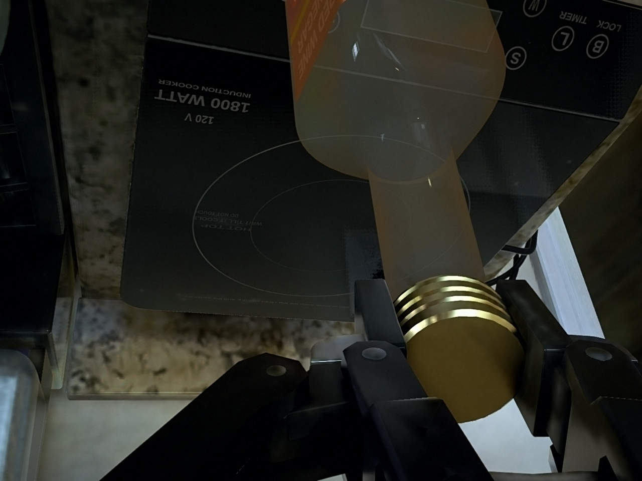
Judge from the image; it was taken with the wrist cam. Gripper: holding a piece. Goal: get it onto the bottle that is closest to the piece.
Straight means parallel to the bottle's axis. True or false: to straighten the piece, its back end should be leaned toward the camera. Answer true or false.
false

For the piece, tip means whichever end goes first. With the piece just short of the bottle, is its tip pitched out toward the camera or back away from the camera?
Back away from the camera

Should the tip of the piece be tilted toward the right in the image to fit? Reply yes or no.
yes

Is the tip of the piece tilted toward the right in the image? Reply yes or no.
no

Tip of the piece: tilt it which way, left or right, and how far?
4° to the right
